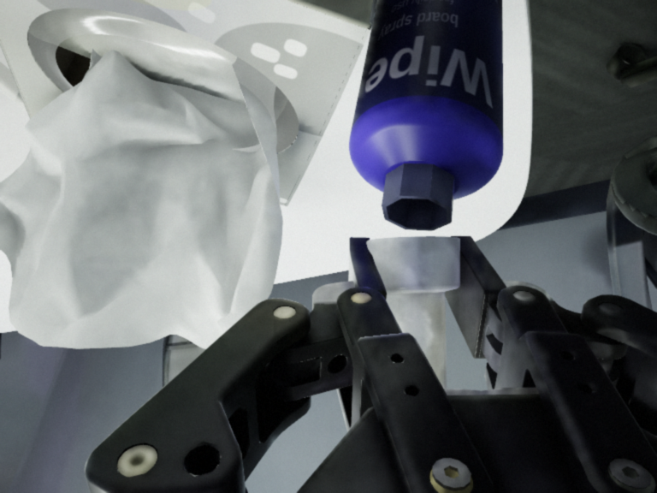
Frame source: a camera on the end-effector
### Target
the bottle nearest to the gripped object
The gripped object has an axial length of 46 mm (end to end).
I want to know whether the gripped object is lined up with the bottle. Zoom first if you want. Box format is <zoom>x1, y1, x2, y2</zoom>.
<zoom>340, 150, 540, 350</zoom>
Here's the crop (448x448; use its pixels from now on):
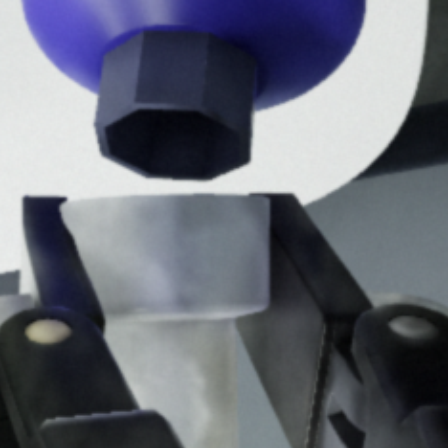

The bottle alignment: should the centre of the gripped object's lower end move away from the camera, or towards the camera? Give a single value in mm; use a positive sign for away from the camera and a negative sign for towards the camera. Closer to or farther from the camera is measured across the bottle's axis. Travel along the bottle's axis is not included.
0

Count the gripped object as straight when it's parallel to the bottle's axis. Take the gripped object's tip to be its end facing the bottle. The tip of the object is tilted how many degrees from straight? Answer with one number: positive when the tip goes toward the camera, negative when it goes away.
+23°

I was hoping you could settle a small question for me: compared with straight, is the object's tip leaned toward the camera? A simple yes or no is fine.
Yes

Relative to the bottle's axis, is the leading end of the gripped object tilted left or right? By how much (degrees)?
Left, 8°

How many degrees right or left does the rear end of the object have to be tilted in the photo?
8° left.
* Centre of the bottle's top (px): (172, 144)
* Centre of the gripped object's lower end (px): (163, 201)
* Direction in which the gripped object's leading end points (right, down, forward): [-0.02, -1.00, 0.05]
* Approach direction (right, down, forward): [0.17, -0.89, 0.42]
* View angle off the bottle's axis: 61°
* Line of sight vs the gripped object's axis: 86°
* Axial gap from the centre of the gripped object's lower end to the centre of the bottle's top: 9 mm
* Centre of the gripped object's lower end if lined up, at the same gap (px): (165, 202)
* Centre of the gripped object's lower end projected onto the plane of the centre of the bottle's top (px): (170, 142)
